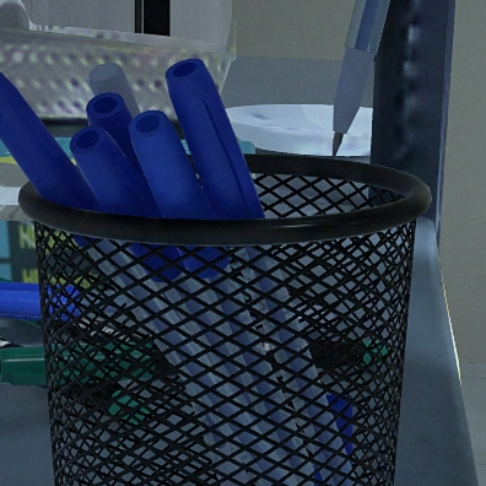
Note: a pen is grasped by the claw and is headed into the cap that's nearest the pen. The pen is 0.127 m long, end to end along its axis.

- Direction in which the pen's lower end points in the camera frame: [-0.25, 0.96, 0.16]
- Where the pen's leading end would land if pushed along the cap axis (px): [330, 400]
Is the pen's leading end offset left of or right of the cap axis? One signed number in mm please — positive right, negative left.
-0.7
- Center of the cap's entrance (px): [333, 399]
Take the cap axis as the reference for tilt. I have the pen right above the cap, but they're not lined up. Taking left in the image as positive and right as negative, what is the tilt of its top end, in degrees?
-13.8°
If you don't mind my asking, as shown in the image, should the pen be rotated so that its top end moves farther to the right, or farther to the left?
Its top end should move 13.8° farther to the left.
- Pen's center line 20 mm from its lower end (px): [354, 72]
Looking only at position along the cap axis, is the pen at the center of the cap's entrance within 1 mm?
No
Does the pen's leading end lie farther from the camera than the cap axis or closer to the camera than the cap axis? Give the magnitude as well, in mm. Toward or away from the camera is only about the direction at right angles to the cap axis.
0.2 mm closer
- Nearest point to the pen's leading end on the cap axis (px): [336, 158]
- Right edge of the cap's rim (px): [349, 400]
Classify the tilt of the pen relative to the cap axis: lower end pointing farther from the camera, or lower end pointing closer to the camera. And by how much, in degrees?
7.4 deg closer
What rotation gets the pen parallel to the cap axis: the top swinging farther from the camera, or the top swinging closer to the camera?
Closer
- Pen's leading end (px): [333, 158]
